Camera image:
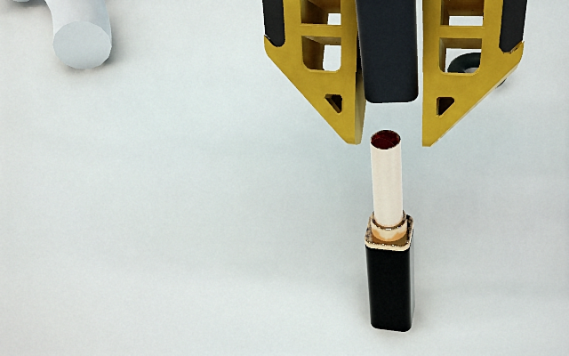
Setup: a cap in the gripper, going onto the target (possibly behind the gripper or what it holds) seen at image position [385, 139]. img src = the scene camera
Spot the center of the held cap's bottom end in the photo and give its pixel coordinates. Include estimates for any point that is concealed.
[391, 82]
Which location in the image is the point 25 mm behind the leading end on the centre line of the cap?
[387, 16]
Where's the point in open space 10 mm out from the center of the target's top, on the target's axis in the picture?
[384, 113]
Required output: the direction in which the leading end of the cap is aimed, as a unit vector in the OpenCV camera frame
[0.14, 0.60, 0.79]
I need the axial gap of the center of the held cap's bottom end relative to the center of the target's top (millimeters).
23.4 mm
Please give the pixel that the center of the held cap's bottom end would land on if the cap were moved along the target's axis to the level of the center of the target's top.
[393, 146]
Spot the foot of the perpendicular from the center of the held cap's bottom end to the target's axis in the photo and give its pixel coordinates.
[382, 76]
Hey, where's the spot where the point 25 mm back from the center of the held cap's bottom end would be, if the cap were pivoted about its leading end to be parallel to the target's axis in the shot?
[388, 5]
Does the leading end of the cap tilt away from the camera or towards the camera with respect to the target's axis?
away
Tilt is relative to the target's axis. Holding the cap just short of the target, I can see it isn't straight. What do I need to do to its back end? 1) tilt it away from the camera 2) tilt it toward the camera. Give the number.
1
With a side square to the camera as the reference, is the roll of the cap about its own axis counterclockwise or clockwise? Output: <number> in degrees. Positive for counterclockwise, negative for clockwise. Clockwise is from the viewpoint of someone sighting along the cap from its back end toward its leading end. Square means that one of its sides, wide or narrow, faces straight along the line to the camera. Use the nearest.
-2.9
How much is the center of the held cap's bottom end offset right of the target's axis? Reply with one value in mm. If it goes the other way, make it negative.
2.4
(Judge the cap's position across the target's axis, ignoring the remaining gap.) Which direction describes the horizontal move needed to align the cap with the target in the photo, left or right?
Left
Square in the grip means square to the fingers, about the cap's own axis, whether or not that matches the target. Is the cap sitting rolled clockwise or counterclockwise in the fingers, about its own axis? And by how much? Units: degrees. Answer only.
counterclockwise, 6.4°
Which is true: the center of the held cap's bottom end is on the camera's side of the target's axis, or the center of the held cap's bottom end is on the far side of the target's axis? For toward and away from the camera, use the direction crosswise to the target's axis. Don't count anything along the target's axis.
camera's side
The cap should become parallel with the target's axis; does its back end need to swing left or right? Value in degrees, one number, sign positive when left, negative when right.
-1.1
